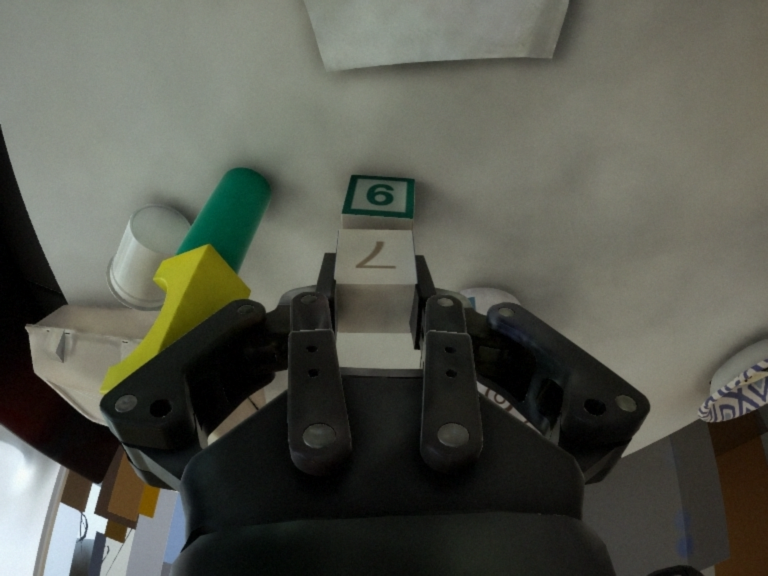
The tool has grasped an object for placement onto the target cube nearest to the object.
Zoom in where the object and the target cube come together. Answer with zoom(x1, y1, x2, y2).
zoom(310, 190, 460, 340)
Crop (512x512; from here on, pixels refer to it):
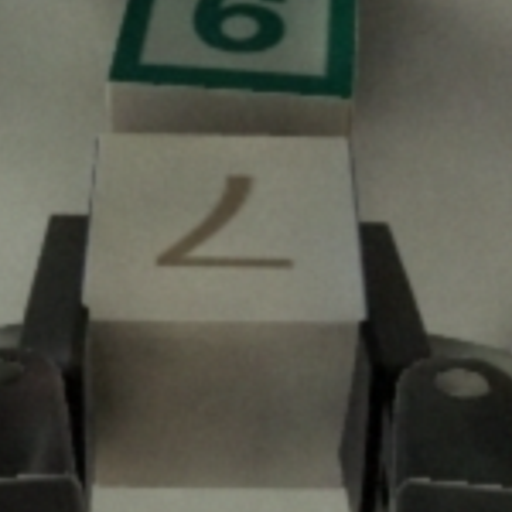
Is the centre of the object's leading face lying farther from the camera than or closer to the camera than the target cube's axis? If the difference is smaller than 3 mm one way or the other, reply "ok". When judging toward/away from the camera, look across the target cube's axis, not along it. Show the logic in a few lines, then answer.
Leading end at (221, 225), target cube at (227, 180)
Gap along the axis ≈ 5.7 mm
Pushed straight on, it lands at (225, 193)
Its miss has a component of 13.7 px farther from the camera
Scale that way ≈ 5.67 px/mm
Offset = 13.7 / 5.67 = 2.4 mm
Final answer: ok
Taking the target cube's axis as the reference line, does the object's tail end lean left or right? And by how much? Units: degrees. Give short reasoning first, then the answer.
Leading end at (221, 225)
30 mm back along its center line: (221, 412)
If it were straight, that would be at (196, 415)
The difference has a component of 24.1 px right
At about 9.04 px/mm, that's 24.1 / 9.04 = 2.7 mm
Its tail end leans asin(2.7 / 30) = 5° that way, so its leading end points left
Final answer: 5° right
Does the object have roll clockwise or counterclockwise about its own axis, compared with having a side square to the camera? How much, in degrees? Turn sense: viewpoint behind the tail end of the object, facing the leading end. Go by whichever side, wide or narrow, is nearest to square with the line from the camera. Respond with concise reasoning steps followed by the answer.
Across its leading end, its midline runs from (101, 223) to (341, 227)
Square to the camera, that would run from (102, 225) to (341, 225)
So it's rolled about 1° clockwise
Final answer: 1° clockwise
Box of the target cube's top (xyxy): [103, 79, 356, 270]
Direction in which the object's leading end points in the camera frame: [-0.02, -0.74, 0.67]
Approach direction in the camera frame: [0.08, -0.76, 0.65]
